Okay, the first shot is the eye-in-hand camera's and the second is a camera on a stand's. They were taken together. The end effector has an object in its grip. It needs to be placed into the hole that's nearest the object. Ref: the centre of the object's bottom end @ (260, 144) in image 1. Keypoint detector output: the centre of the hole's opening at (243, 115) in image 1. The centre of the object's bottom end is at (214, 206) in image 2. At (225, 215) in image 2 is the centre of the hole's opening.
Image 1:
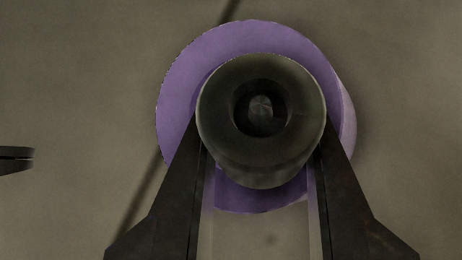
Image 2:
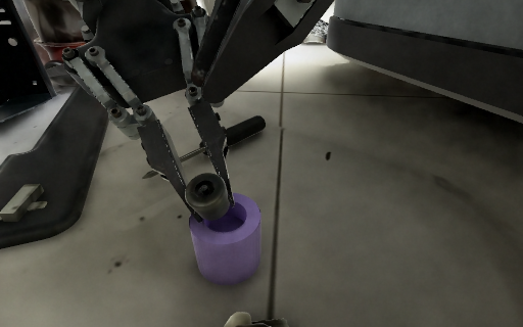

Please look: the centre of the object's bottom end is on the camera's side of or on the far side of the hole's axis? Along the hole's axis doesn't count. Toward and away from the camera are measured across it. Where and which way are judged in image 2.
far side
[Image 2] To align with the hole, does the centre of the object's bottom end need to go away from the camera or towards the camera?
towards
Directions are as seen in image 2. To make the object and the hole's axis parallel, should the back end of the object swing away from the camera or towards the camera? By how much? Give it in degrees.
away, 18°
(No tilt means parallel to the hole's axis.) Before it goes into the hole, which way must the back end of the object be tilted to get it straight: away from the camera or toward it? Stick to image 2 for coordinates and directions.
The back end must be tilted 18° away from the camera.
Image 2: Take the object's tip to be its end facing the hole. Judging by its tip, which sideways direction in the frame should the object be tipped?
Left
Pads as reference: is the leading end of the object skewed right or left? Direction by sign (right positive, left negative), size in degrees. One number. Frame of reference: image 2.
0
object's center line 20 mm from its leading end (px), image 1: (260, 104)
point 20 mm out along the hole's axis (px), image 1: (208, 102)
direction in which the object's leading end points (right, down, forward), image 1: [0.06, 0.33, 0.94]
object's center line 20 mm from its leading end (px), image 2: (203, 187)
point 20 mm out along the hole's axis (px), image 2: (222, 187)
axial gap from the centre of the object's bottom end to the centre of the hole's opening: 3.1 mm
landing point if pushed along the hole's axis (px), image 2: (214, 210)
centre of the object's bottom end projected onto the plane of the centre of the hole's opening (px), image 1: (264, 145)
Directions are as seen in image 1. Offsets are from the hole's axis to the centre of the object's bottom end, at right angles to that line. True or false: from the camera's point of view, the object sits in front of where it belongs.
True
